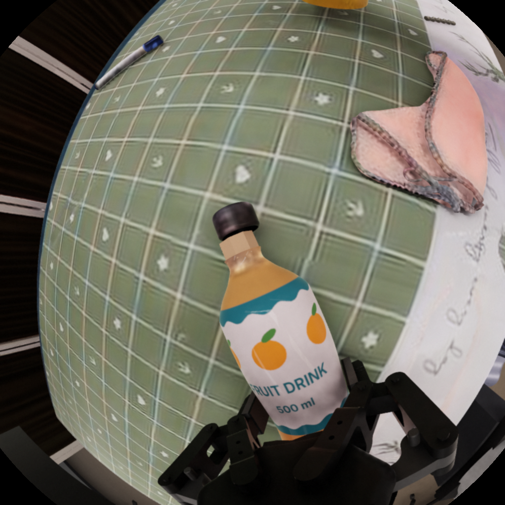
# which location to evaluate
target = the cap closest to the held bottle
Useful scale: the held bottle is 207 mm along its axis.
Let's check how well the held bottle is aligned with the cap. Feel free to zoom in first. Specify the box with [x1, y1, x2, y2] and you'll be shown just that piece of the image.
[100, 170, 280, 350]
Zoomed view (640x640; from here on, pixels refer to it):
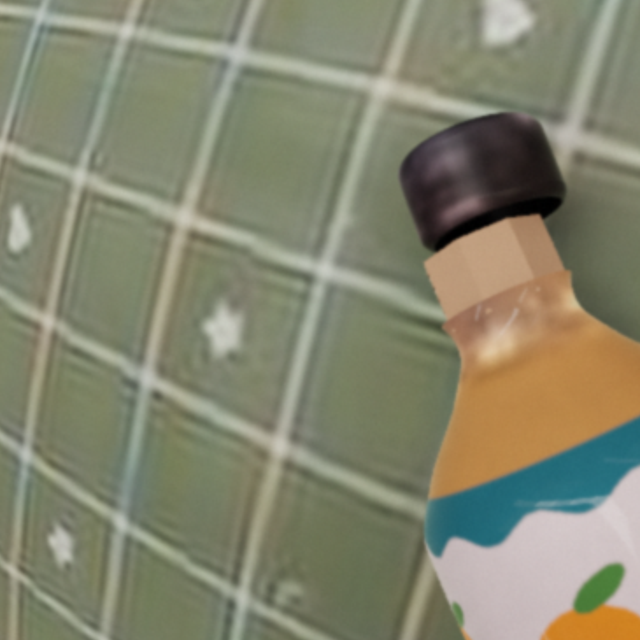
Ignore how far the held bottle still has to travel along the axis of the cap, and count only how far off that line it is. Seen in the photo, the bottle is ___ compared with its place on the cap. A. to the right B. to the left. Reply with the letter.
B
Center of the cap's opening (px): [498, 224]
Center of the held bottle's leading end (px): [481, 243]
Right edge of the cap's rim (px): [562, 200]
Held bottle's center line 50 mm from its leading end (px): [589, 490]
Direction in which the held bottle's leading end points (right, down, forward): [-0.40, -0.91, 0.12]
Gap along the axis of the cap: 2.6 mm
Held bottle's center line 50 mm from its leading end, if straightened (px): [577, 494]
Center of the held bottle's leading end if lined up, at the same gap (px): [503, 237]
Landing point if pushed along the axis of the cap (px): [476, 230]
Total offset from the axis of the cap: 4.6 mm
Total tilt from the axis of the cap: 3°
